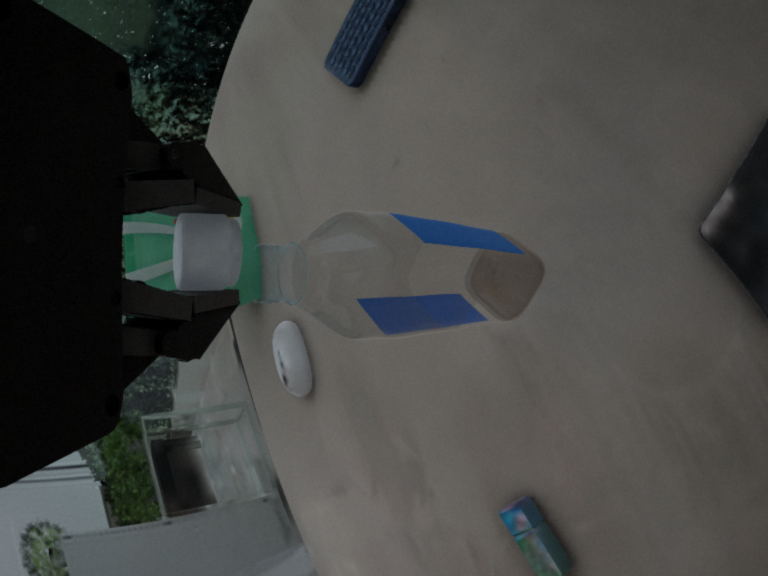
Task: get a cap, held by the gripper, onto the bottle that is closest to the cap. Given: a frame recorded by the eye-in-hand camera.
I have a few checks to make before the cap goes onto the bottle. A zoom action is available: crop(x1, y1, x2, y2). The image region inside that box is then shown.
crop(120, 170, 310, 360)
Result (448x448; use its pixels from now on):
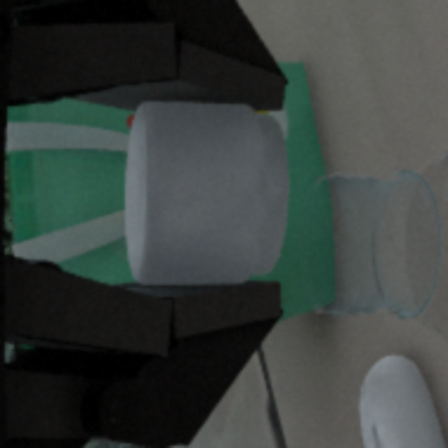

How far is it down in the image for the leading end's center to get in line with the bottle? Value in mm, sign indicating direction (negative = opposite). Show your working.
Leading end at (265, 194), bottle at (327, 244)
Gap along the axis ≈ 12.0 mm
Pushed straight on, it lands at (326, 195)
Its miss has a component of 48.8 px up in the image
Scale that way ≈ 5.37 px/mm
Offset = 48.8 / 5.37 = 9.1 mm
Answer: +9.1

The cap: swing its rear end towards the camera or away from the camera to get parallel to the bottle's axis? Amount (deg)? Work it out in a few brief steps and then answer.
If it were straight, the cap would be seen about 73° from end-on
It's seen about 74° from end-on
Its rear end leans 74 - 73 = 1° away from the camera, so its leading end points towards the camera
Answer: towards, 1°

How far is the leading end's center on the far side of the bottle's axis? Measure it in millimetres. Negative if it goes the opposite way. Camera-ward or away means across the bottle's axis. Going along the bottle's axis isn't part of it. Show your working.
Leading end at (265, 194), bottle at (327, 244)
Gap along the axis ≈ 12.0 mm
Pushed straight on, it lands at (326, 195)
Its miss has a component of 2.6 px away from the camera
Scale that way ≈ 1.9 px/mm
Offset = 2.6 / 1.9 = 1.4 mm
Answer: +1.4
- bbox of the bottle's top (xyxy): [304, 172, 355, 315]
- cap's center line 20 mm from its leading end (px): (159, 192)
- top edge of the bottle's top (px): (329, 172)
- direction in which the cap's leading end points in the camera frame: [0.78, -0.02, 0.63]
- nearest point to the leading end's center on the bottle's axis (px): (267, 244)
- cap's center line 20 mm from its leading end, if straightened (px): (159, 191)
